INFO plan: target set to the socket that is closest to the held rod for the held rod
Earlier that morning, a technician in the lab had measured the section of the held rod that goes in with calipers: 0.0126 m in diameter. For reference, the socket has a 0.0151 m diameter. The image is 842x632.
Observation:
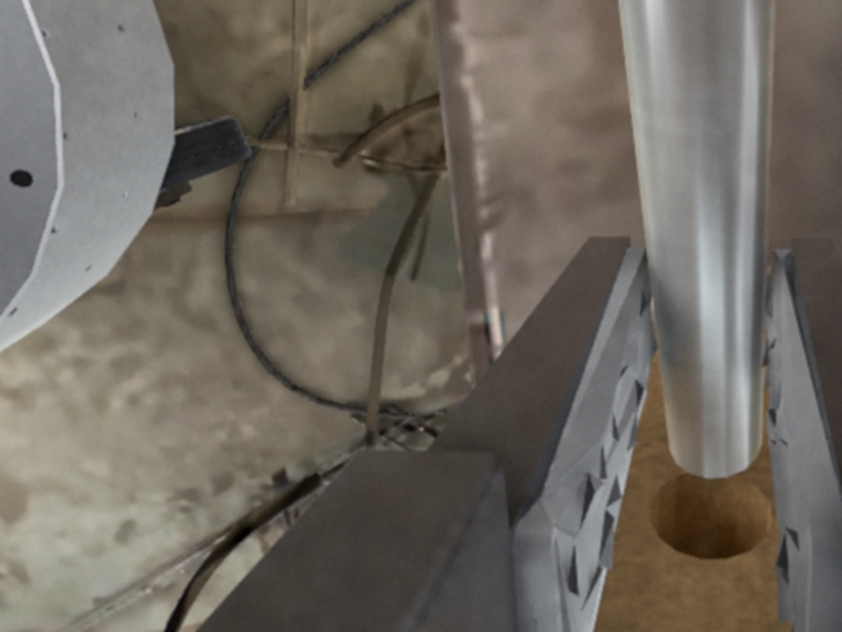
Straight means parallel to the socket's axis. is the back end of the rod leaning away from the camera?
no

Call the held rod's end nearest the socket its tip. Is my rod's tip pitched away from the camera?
Yes.

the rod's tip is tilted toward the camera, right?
no

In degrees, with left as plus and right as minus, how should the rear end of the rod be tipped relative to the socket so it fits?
-5°

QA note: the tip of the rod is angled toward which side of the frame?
Right

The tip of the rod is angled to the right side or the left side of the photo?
It is angled to the right side.
